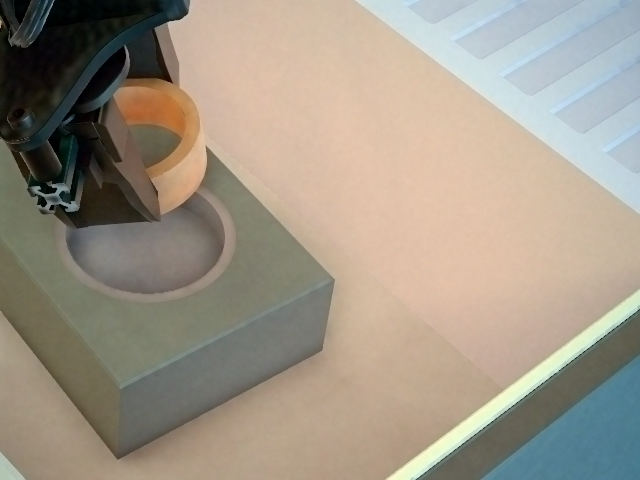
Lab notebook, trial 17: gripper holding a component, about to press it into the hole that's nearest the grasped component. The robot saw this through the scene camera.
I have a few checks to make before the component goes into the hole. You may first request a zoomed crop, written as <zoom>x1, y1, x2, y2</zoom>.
<zoom>0, 50, 290, 340</zoom>
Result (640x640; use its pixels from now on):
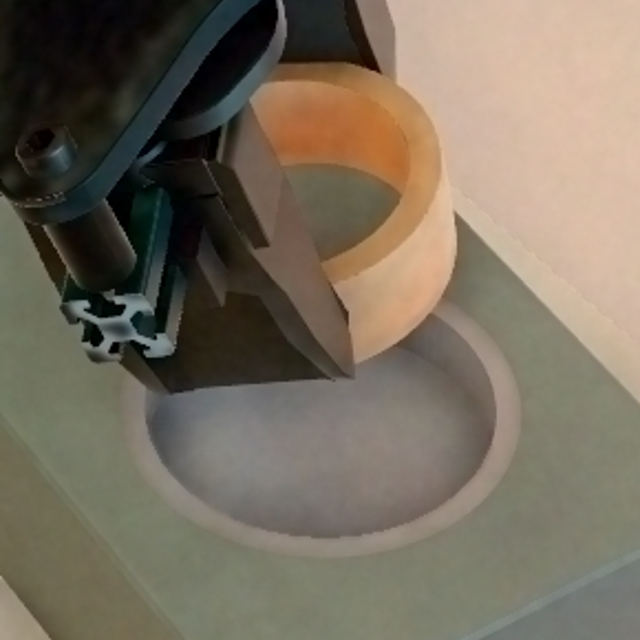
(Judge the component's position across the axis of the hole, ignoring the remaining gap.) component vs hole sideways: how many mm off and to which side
3.6 mm, left
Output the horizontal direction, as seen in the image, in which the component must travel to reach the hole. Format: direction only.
right
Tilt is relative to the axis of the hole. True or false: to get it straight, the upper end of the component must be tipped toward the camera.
False
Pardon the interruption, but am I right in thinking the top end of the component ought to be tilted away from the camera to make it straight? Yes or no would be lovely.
Yes
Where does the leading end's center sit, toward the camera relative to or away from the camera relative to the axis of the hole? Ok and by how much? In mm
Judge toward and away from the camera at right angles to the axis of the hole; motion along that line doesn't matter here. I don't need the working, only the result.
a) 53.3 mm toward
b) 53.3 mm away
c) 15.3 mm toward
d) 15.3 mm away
d
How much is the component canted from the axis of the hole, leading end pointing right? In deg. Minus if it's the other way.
10
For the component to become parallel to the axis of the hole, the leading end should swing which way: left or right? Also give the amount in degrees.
10° left
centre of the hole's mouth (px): (321, 405)
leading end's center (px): (299, 255)
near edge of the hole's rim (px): (316, 537)
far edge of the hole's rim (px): (326, 281)
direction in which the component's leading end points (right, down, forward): [0.06, 0.62, 0.78]
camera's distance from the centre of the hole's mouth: 44.9 cm
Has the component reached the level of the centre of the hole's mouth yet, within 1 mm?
no
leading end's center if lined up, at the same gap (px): (324, 342)
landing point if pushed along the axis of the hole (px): (297, 318)
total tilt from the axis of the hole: 11°
